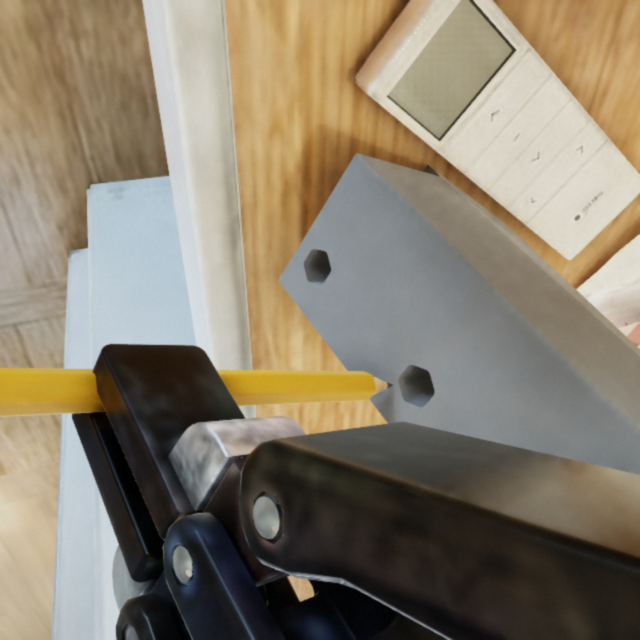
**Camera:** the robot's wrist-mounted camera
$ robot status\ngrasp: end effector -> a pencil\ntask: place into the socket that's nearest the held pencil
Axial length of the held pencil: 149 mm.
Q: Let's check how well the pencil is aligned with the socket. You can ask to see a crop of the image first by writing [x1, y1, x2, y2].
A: [320, 270, 510, 460]
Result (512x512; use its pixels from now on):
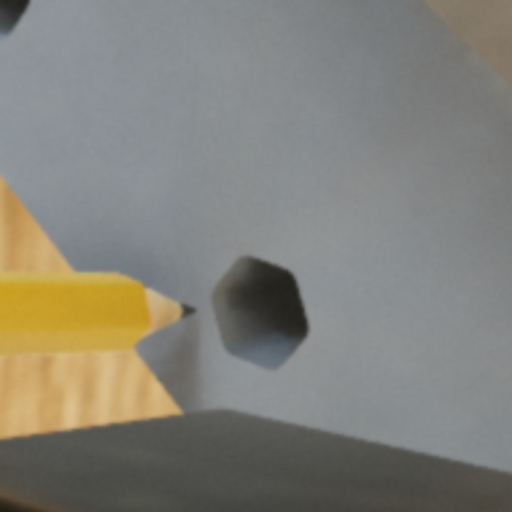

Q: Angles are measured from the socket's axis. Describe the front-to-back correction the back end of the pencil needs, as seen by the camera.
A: Leaning toward the camera

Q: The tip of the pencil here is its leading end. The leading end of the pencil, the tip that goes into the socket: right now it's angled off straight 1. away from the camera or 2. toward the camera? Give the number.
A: 2

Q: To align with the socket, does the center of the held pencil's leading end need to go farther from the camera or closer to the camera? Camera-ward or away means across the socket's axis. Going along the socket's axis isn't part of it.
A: closer

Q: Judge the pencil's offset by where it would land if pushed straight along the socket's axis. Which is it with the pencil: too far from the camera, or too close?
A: Too far from the camera, 8 mm.

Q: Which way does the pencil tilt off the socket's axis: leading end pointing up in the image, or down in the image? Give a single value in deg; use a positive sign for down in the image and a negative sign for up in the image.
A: +6

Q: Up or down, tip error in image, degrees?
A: Down 6°
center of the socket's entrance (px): x=258, y=312
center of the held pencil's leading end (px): x=194, y=310
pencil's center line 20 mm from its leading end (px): x=65, y=312
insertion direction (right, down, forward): [0.68, -0.03, 0.73]
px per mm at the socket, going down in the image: 9.8
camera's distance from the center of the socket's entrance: 16.5 cm
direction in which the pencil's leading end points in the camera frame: [0.71, 0.07, 0.70]

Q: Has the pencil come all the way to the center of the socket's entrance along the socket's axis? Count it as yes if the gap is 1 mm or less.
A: yes
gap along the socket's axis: 0 mm
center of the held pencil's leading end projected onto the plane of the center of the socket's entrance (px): x=195, y=310
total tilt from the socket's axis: 6°
